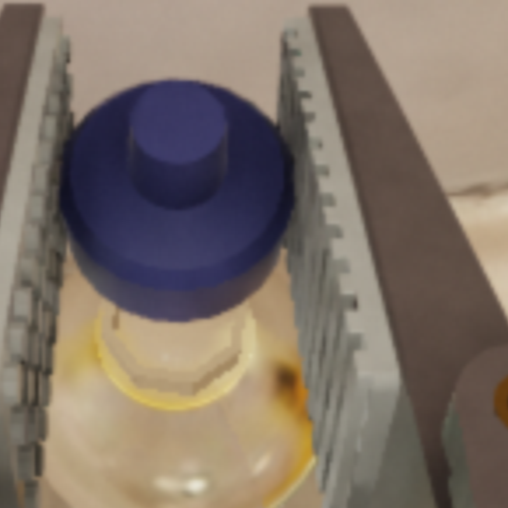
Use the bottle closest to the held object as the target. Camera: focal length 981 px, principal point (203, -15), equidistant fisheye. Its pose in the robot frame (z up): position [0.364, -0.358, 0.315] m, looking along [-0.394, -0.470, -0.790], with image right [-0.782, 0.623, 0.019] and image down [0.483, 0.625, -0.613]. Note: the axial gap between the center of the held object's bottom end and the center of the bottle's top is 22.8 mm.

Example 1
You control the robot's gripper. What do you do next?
Shift the held object 4 mm closer to the camera. Then push it straight on.
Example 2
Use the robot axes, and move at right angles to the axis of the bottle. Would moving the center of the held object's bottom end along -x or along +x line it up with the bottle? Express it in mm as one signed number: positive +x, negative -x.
2
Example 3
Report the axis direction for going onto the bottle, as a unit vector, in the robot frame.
[0.00, 0.00, -1.00]
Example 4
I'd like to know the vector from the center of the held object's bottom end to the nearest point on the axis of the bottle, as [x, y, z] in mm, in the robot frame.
[2.4, 2.7, 0.0]
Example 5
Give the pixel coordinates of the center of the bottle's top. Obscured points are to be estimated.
(175, 313)
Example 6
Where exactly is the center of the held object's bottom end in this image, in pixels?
(176, 218)
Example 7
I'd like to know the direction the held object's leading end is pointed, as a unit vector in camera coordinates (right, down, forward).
[-0.03, 0.62, 0.79]
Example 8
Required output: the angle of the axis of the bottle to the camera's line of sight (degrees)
18.7°
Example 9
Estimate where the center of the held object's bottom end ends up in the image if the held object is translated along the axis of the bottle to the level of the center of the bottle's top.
(177, 287)
